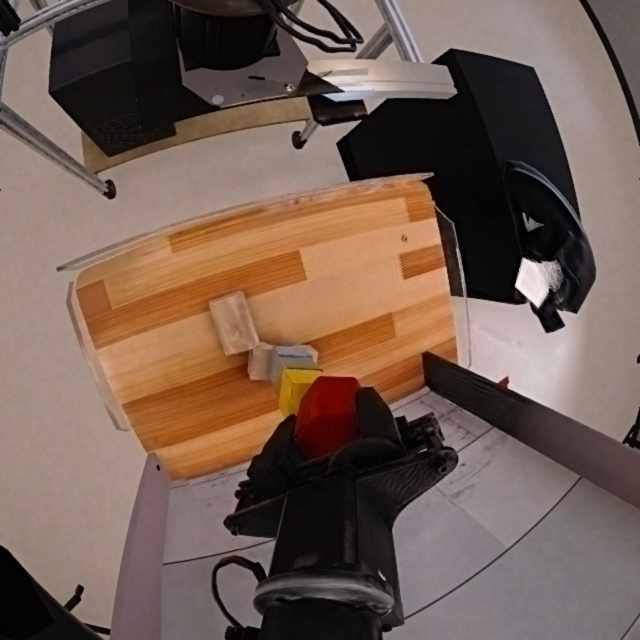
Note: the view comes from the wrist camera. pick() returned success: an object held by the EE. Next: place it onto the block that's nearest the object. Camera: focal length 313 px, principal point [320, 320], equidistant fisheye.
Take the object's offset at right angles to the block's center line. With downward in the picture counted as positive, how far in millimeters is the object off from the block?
-6 mm

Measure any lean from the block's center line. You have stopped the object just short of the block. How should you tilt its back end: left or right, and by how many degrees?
Right, 21°

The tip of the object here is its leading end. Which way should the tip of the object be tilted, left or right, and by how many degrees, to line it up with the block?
Left, 21 degrees

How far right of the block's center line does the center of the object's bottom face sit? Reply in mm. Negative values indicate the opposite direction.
+12

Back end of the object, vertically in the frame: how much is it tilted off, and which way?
7°, down
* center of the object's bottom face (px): [335, 402]
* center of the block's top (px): [310, 404]
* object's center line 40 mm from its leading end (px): [334, 443]
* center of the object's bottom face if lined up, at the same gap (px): [317, 413]
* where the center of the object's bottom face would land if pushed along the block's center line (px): [328, 394]
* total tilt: 22°
